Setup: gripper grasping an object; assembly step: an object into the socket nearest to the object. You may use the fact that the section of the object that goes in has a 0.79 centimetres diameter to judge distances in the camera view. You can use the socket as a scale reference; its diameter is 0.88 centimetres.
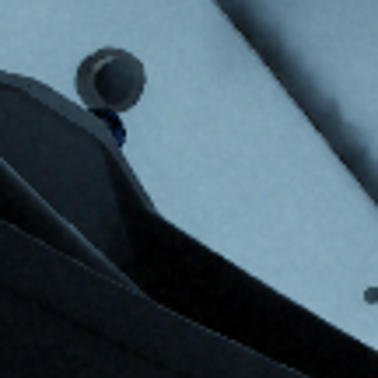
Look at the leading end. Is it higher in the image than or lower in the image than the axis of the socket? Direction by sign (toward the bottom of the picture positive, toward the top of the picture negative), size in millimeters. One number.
8.3
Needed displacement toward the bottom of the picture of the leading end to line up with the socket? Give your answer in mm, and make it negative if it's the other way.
-8.3
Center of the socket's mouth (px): (110, 81)
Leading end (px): (101, 133)
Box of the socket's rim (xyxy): [86, 57, 134, 105]
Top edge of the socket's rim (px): (110, 57)
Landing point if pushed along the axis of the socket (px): (130, 125)
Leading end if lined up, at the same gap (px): (77, 78)
